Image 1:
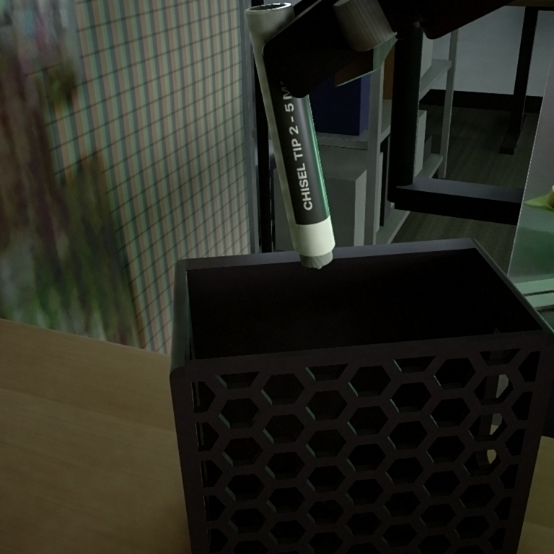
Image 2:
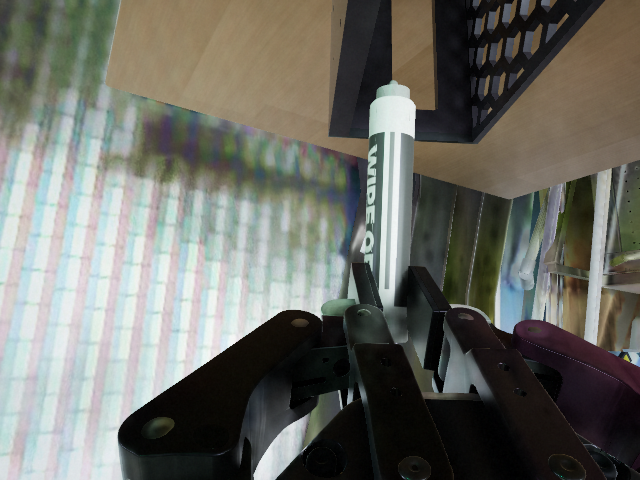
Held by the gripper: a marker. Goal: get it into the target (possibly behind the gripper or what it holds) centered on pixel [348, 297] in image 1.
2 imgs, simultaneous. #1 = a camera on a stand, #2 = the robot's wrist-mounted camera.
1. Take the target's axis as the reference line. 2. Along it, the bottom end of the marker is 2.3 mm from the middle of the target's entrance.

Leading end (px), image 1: (318, 268)
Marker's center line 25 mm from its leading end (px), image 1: (308, 213)
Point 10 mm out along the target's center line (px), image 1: (349, 274)
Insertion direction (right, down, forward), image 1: [0.03, 0.88, 0.48]
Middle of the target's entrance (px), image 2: (451, 65)
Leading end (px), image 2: (393, 80)
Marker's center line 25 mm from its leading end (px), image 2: (391, 142)
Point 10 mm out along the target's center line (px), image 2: (452, 88)
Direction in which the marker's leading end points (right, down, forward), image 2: [0.05, -1.00, 0.08]
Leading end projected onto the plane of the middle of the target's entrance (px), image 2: (393, 75)
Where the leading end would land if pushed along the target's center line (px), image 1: (318, 273)
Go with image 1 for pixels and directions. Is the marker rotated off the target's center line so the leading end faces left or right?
Right
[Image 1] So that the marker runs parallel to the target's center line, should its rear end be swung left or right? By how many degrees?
9° right
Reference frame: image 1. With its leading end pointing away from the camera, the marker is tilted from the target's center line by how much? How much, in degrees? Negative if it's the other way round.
1
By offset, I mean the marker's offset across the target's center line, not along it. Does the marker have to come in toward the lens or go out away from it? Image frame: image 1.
in
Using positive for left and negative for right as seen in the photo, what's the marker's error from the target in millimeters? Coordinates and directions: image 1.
+12.2 mm
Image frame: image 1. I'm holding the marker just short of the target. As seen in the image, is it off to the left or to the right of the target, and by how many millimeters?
To the left, 12.2 mm
